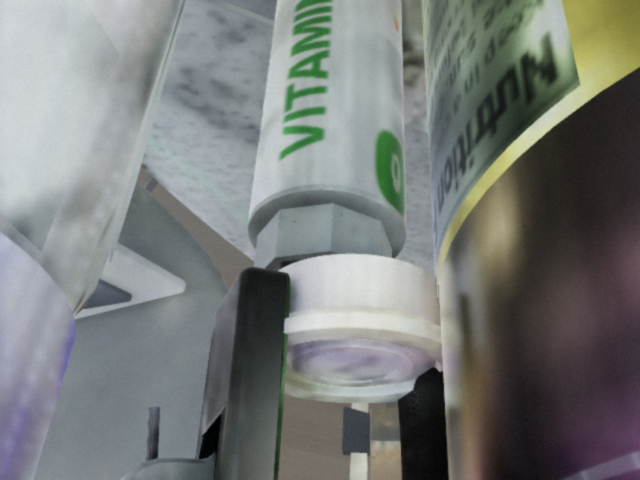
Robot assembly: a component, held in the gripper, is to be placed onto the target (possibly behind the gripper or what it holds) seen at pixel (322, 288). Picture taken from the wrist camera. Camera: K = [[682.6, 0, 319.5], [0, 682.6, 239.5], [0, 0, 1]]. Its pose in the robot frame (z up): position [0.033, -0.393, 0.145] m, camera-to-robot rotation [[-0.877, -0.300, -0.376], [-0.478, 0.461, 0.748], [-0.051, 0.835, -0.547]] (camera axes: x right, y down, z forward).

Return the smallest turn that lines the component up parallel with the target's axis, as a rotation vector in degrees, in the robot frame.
[2, 3, 0]
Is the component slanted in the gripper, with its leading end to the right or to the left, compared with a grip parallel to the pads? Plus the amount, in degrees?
0 deg
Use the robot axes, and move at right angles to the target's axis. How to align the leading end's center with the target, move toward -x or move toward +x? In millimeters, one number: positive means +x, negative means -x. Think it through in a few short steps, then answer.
Move to the right ≈ -4.9 mm, along [-0.88, -0.48, 0.00]
Move further from the camera ≈ 3.8 mm, along [-0.48, 0.88, 0.00]
x: -4.9 × -0.88 + 3.8 × -0.48 = 2.5 mm
Answer: 2.5
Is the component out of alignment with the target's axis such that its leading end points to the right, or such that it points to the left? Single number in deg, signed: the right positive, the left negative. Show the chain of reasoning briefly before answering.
Leading end at [352, 293]
10 mm back along its center line: [352, 352]
If it were straight, that would be at [350, 351]
The difference has a component of 1.7 px to the right
At about 6.5 px/mm, that's 1.7 / 6.5 = 0.3 mm
Its back end leans asin(0.3 / 10) = 2° that way, so its leading end points to the left
Answer: -2
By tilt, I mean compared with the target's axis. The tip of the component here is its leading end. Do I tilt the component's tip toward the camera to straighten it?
No.
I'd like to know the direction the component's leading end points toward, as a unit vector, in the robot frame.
[0.05, -0.04, -1.00]
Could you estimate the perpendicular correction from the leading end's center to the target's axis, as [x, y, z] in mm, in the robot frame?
[2.5, 5.7, 0.0]
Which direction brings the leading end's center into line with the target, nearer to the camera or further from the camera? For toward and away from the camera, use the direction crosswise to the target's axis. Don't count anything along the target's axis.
Further
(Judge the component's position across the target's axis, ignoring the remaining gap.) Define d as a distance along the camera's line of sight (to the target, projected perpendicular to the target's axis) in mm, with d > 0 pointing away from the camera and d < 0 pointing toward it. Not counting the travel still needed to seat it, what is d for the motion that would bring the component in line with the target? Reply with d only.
3.8
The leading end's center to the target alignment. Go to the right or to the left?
Left
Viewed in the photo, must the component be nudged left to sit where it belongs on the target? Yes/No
Yes
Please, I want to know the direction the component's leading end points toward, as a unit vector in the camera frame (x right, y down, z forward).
[0.02, -0.87, 0.50]
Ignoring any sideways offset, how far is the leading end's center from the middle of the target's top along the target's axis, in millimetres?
2.9 mm
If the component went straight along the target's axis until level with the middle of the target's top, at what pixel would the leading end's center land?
[352, 278]
